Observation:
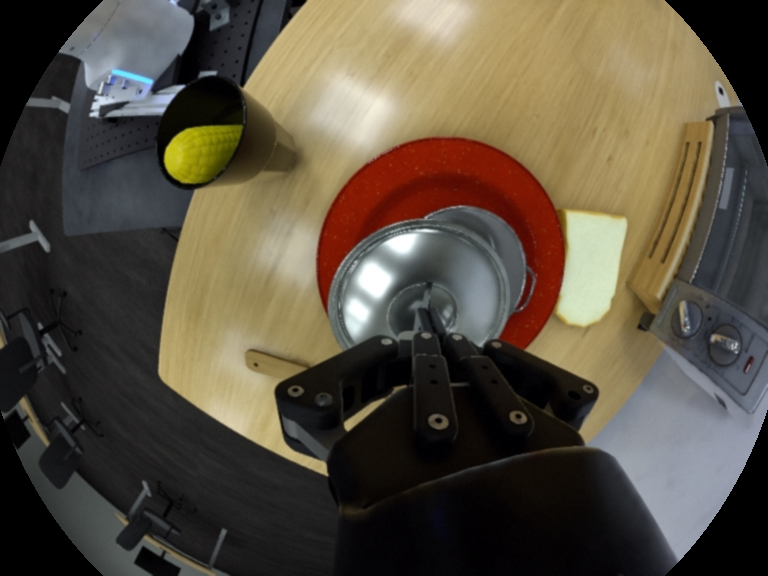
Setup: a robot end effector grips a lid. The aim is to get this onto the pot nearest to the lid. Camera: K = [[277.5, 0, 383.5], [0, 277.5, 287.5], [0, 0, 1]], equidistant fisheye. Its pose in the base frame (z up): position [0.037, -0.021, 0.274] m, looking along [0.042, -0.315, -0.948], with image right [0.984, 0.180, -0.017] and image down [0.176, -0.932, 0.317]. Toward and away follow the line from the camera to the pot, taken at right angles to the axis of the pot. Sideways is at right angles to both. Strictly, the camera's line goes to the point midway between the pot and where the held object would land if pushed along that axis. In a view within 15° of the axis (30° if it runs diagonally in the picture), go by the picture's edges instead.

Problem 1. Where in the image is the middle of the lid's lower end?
(421, 309)
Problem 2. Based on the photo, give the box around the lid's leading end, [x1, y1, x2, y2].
[336, 225, 501, 373]
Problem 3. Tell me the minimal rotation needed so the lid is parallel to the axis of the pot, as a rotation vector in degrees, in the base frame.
[-6, -2, 0]
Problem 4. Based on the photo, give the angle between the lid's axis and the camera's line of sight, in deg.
30.0°
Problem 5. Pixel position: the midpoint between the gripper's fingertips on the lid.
(424, 321)
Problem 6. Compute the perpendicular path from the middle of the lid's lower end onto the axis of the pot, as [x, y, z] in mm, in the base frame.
[36.9, 13.9, 0.0]
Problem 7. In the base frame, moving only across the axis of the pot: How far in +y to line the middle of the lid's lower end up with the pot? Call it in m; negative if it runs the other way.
0.0139
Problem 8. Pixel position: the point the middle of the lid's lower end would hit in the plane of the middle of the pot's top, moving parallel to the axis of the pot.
(415, 287)
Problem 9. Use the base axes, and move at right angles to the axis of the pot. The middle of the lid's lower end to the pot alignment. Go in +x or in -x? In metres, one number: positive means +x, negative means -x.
0.0369
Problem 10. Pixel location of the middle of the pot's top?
(462, 280)
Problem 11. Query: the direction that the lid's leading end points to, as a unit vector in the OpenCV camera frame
[-0.01, -0.41, 0.91]
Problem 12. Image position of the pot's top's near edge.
(426, 215)
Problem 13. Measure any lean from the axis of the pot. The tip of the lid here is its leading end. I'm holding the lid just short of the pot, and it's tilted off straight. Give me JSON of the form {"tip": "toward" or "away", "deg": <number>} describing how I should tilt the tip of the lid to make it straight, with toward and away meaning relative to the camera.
{"tip": "away", "deg": 5.8}
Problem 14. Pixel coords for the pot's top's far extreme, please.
(489, 334)
